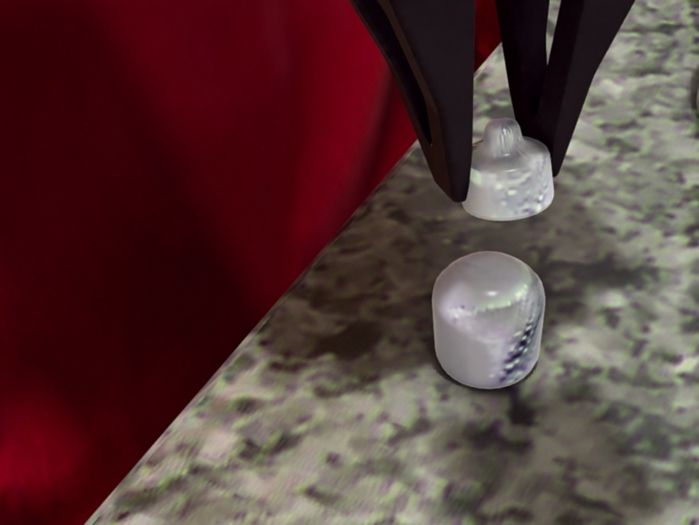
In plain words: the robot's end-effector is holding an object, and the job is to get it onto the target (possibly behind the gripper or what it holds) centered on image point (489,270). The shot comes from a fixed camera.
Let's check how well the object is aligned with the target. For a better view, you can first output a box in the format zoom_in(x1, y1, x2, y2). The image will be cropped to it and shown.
zoom_in(350, 40, 650, 340)
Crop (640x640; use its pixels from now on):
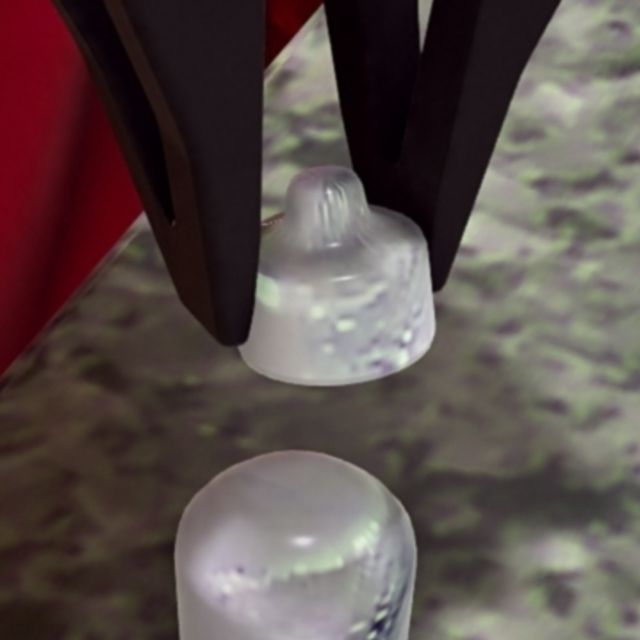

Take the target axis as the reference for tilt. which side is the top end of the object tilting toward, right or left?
left

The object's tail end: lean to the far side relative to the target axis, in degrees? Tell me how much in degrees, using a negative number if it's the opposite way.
12

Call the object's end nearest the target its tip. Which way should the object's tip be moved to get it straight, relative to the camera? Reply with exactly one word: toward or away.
away

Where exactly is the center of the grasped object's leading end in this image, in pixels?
[336, 343]

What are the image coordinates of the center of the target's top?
[296, 492]

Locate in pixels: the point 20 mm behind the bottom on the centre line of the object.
[323, 184]

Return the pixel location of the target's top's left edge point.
[225, 489]

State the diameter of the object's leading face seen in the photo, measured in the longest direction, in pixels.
198 px

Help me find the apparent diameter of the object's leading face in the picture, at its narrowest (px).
89 px

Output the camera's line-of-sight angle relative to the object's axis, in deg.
63°

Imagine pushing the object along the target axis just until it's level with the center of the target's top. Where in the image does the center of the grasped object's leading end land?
[331, 493]

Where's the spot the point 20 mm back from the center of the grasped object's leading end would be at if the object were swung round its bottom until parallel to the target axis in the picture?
[341, 202]
